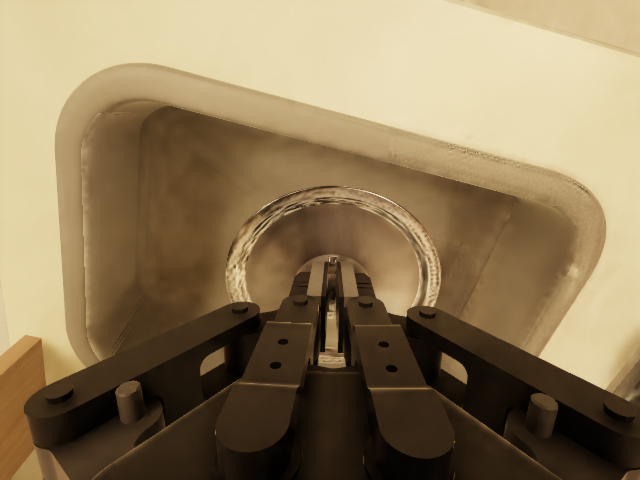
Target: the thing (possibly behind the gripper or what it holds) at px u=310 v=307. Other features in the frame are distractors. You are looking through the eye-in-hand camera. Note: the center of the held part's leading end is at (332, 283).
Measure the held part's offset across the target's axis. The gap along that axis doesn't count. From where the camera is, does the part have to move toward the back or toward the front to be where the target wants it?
back
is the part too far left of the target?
no
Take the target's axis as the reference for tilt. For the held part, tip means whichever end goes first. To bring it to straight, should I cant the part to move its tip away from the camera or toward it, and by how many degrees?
Tip away from the camera, 3.8°
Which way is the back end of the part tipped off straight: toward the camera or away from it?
The back end is tipped away from the camera.
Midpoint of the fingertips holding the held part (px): (332, 288)
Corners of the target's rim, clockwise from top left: (73, 73), (611, 215), (459, 455), (83, 377)
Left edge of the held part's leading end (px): (241, 277)
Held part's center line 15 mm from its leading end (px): (332, 303)
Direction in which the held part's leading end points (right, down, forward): [0.04, -0.48, 0.88]
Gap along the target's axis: 5 mm
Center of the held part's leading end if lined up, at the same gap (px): (309, 313)
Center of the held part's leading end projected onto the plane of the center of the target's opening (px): (332, 277)
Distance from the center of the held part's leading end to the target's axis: 21 mm
